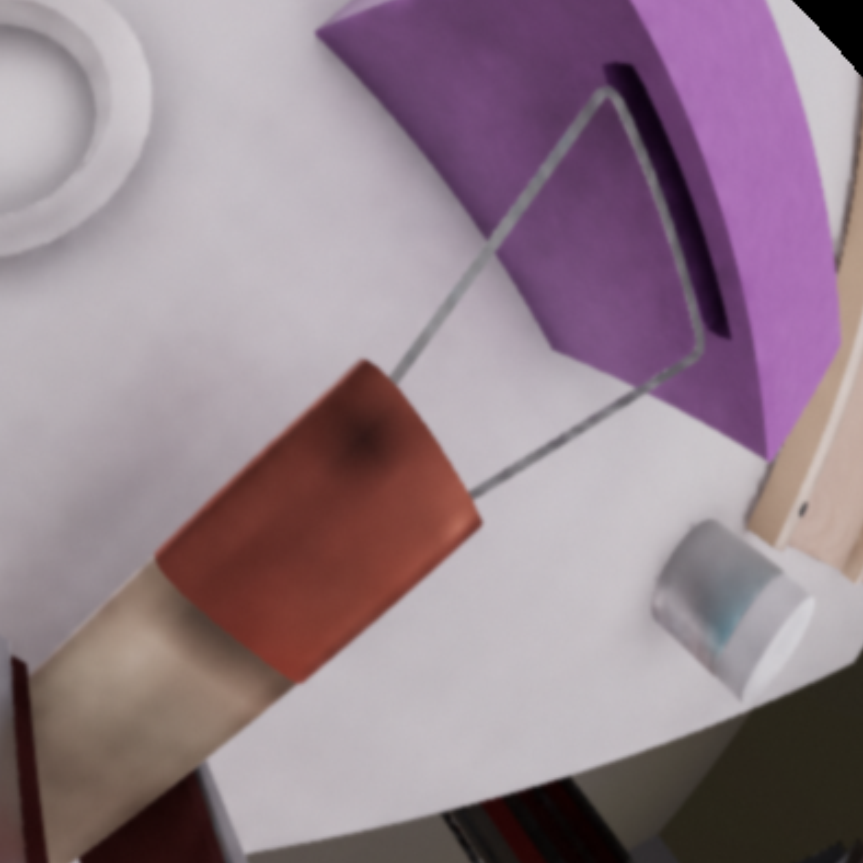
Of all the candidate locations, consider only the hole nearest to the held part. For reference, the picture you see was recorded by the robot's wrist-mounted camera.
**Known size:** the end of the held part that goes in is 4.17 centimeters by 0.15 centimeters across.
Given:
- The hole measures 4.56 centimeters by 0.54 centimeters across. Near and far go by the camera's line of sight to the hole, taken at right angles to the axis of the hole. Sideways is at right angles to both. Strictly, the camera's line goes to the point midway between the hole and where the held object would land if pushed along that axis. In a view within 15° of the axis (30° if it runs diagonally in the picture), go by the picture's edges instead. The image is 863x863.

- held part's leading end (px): x=672, y=226
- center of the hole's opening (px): x=682, y=214
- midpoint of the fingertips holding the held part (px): x=52, y=752
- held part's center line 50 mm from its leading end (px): x=421, y=459
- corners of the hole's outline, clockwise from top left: x=595, y=62, x=632, y=62, x=732, y=342, x=705, y=330
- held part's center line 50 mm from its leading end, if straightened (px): x=451, y=495
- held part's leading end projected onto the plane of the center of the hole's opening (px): x=680, y=214
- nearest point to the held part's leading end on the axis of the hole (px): x=674, y=226
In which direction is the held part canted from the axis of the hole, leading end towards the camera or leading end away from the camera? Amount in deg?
away, 3°
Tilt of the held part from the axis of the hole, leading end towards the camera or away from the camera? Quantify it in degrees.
away, 3°
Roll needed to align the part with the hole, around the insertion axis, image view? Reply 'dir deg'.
cw 3
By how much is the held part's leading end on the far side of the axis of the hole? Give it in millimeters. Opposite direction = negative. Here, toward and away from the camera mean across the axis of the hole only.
0.3
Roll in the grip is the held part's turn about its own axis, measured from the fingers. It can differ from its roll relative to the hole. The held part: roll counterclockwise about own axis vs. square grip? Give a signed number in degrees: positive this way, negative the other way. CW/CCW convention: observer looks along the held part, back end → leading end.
1
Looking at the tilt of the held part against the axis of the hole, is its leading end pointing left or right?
right
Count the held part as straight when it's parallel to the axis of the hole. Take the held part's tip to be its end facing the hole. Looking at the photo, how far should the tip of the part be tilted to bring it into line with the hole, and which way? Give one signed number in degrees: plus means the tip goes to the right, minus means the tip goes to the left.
-6°
